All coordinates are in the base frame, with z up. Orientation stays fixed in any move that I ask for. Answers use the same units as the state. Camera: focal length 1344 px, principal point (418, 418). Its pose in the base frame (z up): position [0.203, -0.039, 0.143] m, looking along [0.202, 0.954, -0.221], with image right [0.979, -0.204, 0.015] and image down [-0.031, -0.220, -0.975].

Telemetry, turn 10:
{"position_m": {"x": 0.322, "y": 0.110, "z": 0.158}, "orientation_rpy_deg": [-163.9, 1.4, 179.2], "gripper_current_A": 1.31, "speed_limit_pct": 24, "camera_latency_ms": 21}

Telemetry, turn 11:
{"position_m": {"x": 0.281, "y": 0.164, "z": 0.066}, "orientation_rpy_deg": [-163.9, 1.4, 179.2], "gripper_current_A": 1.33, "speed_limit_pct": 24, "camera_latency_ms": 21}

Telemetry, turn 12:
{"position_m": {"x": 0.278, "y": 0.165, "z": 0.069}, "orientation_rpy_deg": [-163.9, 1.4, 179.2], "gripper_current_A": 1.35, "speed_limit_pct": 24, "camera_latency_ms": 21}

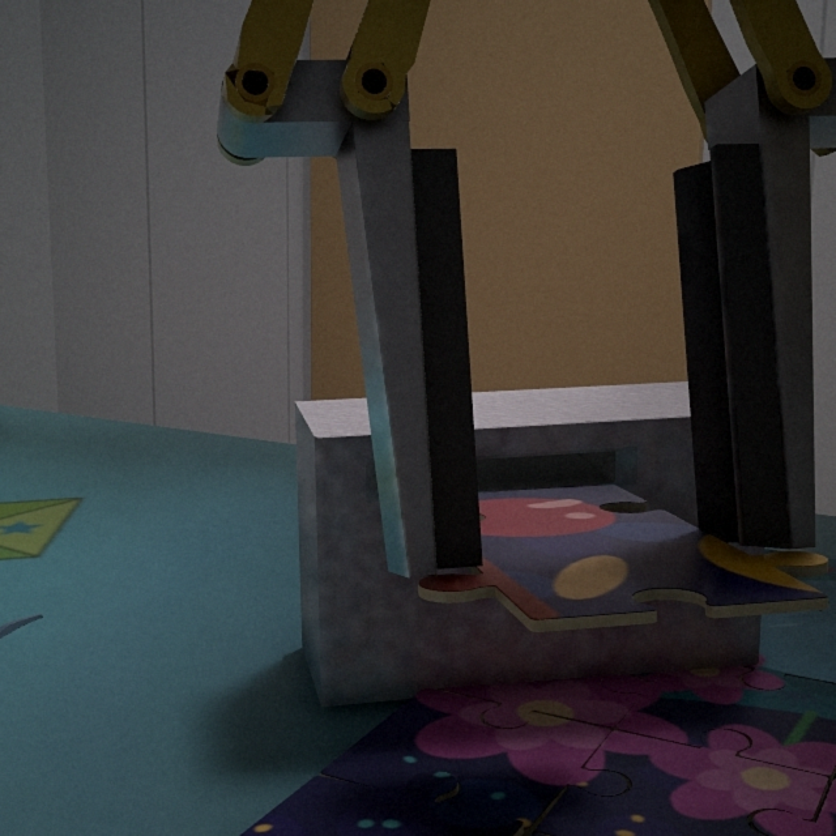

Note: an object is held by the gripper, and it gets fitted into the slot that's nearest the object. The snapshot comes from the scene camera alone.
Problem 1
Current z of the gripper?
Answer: 0.069
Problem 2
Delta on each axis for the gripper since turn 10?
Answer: {"x": -0.044, "y": 0.055, "z": -0.089}
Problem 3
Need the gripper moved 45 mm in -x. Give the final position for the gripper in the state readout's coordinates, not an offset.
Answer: {"x": 0.233, "y": 0.165, "z": 0.069}
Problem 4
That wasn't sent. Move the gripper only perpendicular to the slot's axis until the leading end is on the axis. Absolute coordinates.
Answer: {"x": 0.281, "y": 0.165, "z": 0.069}
